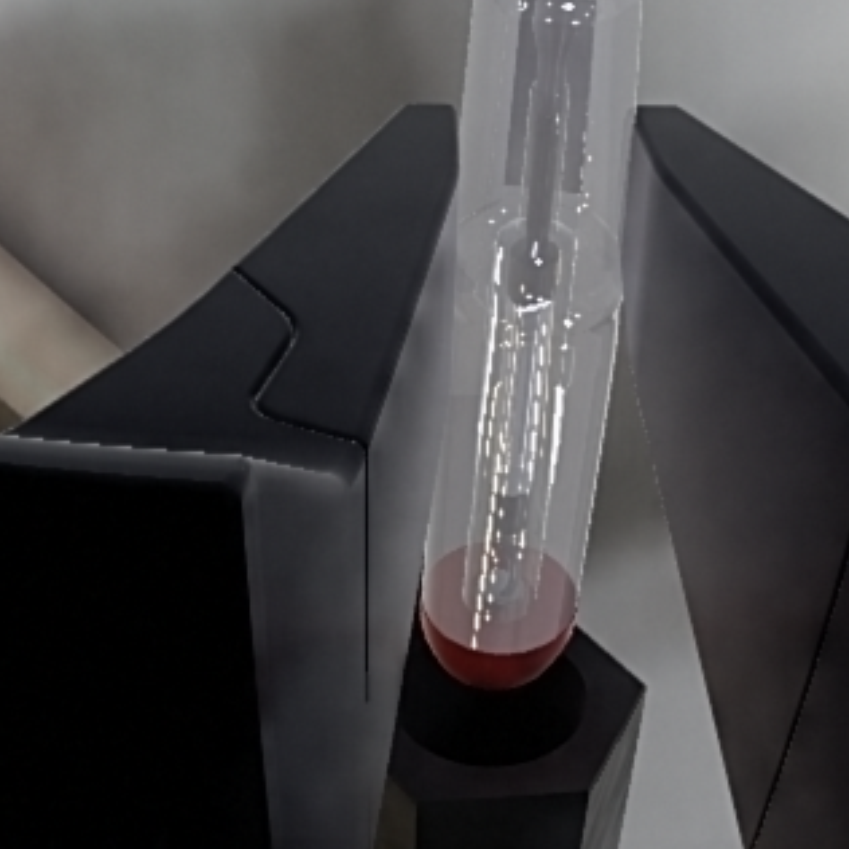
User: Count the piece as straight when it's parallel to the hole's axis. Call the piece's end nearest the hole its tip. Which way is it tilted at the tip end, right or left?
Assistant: left

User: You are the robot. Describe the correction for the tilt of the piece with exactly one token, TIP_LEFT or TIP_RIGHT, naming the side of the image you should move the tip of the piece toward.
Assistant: TIP_RIGHT

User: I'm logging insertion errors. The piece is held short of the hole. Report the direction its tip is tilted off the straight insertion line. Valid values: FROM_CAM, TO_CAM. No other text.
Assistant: FROM_CAM

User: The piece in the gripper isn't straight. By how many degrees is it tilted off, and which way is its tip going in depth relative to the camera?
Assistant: 5°, tip away from the camera

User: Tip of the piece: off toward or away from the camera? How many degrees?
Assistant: Away, 5°
